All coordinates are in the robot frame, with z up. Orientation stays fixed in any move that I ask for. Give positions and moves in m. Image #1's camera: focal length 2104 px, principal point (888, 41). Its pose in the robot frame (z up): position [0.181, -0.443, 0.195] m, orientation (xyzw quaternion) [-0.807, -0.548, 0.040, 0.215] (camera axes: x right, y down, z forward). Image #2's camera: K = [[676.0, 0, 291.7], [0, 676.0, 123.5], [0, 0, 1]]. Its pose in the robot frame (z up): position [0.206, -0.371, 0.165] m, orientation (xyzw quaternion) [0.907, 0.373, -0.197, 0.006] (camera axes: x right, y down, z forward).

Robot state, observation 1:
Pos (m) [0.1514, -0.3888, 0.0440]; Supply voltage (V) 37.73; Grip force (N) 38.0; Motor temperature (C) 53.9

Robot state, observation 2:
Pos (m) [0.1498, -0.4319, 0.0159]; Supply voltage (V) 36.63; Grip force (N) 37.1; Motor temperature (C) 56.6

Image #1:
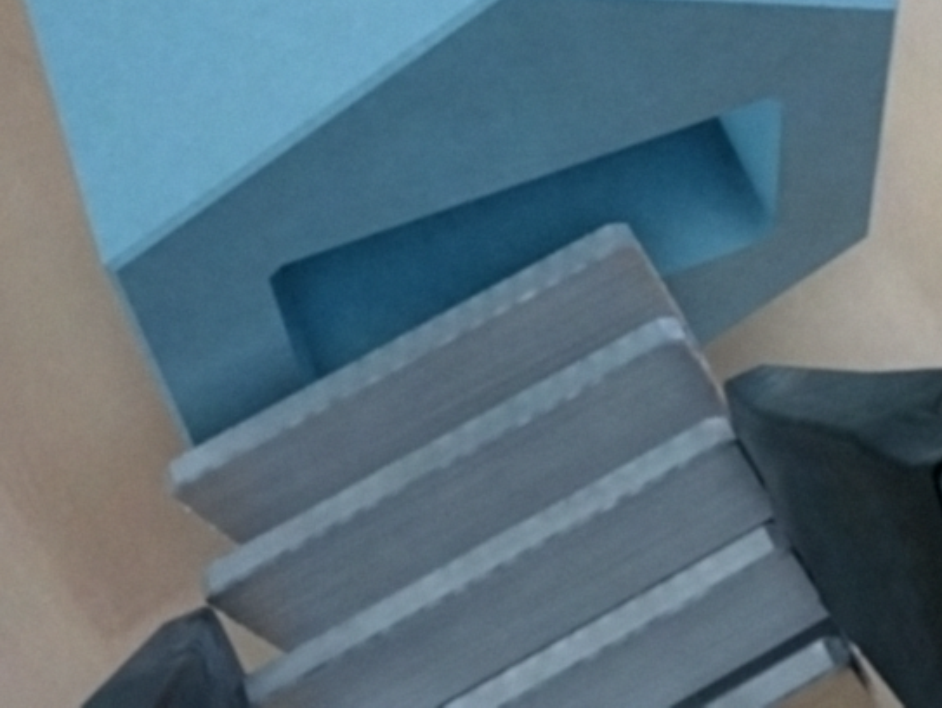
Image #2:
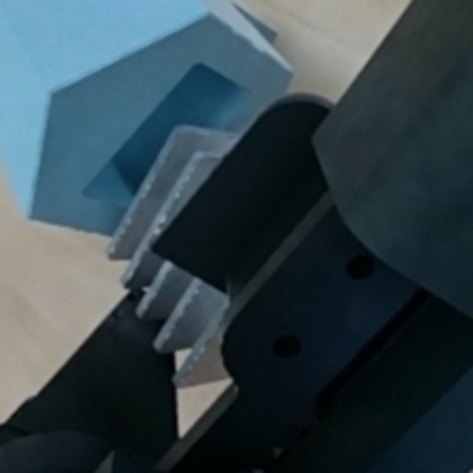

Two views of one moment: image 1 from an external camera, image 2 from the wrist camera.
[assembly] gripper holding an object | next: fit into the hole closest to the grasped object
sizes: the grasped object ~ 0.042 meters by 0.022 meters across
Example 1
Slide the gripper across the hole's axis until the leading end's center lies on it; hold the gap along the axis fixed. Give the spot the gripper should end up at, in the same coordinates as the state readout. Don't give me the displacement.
[0.1473, -0.4206, 0.0259]
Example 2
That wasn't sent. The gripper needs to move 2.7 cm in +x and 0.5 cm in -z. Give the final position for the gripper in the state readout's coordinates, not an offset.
[0.1768, -0.4319, 0.0109]
